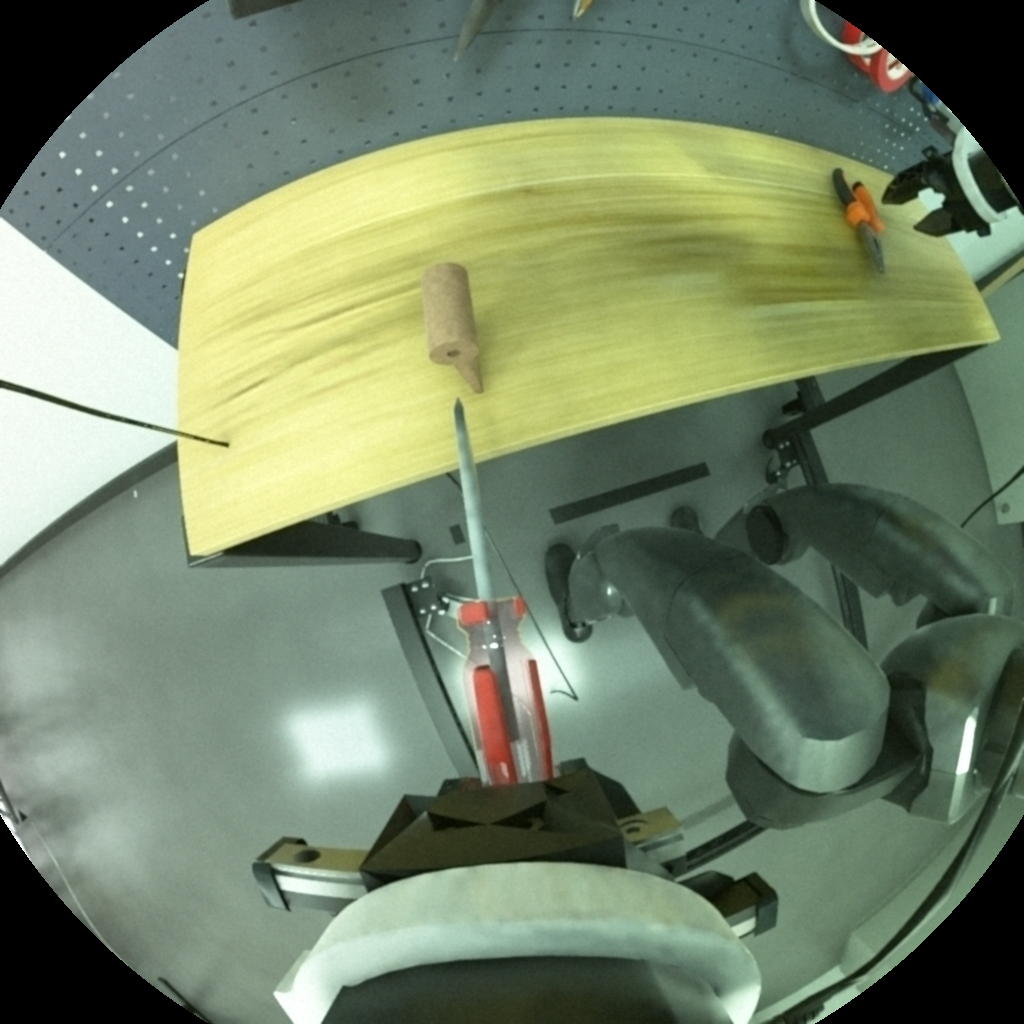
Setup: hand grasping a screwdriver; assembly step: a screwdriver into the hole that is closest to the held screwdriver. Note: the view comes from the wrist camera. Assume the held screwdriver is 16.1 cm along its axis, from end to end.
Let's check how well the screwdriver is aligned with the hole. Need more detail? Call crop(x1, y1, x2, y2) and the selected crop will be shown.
crop(400, 330, 540, 470)
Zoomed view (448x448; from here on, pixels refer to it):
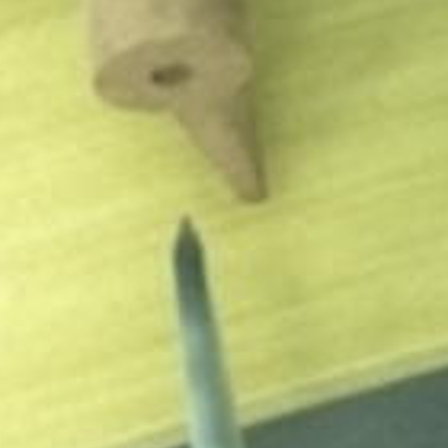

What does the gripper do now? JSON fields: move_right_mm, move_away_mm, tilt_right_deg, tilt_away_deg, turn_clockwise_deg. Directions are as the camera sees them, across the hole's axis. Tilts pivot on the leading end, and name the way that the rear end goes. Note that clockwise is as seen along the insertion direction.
{"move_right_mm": 0.6, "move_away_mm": -0.1, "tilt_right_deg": 0, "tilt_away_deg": 10, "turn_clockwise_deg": 0}

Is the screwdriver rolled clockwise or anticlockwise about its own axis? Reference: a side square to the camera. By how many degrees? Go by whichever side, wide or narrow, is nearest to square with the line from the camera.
Can't tell exactly from this view: probably between 6.0 deg anticlockwise and 44.0 deg anticlockwise. A closer look or another angle would help.
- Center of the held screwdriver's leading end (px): [186, 218]
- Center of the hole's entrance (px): [172, 75]
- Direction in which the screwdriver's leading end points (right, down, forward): [-0.17, -0.95, 0.27]
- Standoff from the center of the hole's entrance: 20.6 mm
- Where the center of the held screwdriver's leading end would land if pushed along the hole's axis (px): [168, 77]
